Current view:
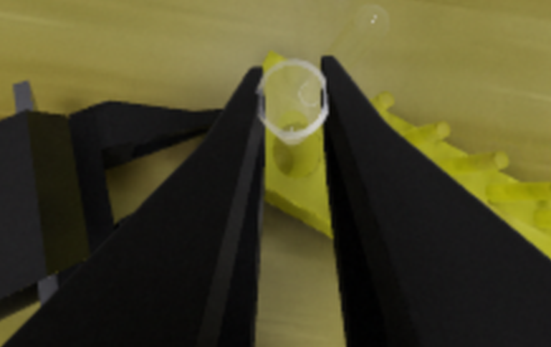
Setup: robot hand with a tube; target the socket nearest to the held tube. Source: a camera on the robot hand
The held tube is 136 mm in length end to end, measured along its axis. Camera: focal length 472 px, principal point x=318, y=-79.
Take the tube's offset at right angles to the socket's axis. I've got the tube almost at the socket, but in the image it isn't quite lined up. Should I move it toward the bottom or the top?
bottom
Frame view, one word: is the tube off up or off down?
up
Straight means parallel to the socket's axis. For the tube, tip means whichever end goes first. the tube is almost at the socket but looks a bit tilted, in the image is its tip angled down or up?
its tip is angled up.
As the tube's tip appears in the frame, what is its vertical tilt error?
Tip tilted up
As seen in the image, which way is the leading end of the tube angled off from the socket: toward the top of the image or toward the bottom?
top
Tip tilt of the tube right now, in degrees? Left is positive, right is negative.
-8°
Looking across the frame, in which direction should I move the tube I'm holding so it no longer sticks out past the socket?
To the right.
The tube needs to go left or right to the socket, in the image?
Right
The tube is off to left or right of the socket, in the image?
Left
